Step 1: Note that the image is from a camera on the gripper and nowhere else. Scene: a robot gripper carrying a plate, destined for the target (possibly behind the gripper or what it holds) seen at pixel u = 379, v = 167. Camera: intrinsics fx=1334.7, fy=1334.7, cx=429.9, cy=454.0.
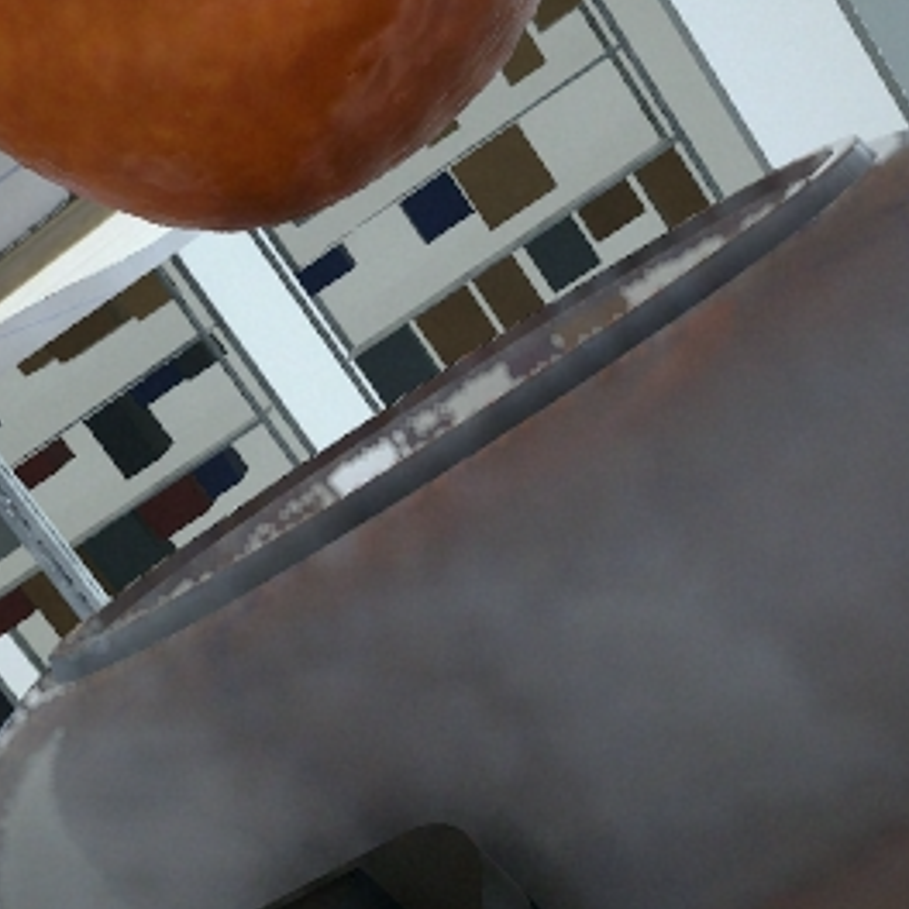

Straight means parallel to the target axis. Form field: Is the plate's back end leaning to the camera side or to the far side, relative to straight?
The back end leans 5.1° to the camera side.
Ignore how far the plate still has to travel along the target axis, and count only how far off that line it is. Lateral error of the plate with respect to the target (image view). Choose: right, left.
Left
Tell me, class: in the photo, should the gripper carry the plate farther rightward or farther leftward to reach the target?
It should carry it farther rightward.
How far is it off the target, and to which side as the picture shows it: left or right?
8.2 mm to the left
